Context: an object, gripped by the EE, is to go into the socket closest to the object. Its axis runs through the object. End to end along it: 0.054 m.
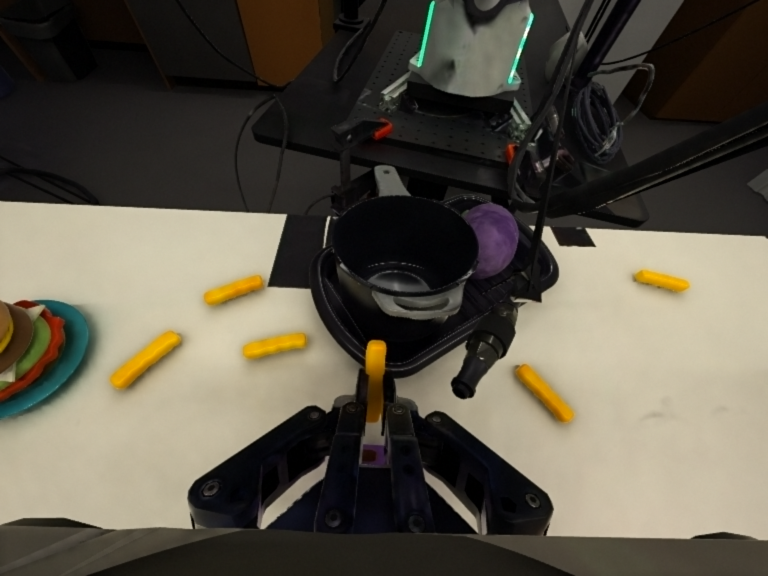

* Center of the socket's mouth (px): [365, 455]
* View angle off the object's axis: 56 degrees
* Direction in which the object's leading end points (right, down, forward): [-0.08, 0.98, 0.16]
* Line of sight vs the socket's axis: 62 degrees
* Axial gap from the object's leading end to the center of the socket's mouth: 20.7 mm
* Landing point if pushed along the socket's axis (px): [368, 451]
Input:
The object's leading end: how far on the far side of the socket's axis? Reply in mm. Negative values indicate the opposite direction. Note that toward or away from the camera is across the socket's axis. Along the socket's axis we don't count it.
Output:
4.7
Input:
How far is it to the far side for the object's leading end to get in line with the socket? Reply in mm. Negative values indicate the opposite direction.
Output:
-4.7
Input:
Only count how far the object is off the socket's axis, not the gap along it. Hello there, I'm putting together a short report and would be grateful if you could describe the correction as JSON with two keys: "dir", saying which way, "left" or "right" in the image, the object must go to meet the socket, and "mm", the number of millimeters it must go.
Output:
{"dir": "left", "mm": 1.9}
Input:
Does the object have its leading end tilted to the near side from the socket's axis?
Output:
No
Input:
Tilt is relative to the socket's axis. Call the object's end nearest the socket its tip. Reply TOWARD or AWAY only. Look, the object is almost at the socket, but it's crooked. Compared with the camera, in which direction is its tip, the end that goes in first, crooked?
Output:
AWAY
